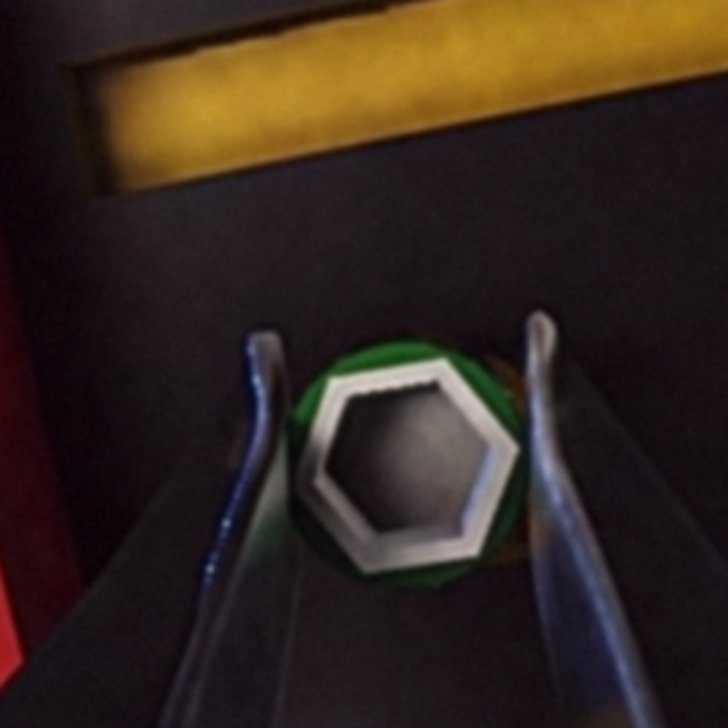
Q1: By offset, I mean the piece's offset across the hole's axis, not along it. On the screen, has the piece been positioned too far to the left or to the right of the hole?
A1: It has been positioned too far to the left.
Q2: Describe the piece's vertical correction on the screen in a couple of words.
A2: Move it down
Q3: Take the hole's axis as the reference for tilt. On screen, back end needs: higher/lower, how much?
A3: Lower, 6°
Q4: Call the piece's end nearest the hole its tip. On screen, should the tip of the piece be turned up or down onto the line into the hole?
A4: up
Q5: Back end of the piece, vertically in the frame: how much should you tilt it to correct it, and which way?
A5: 6°, down
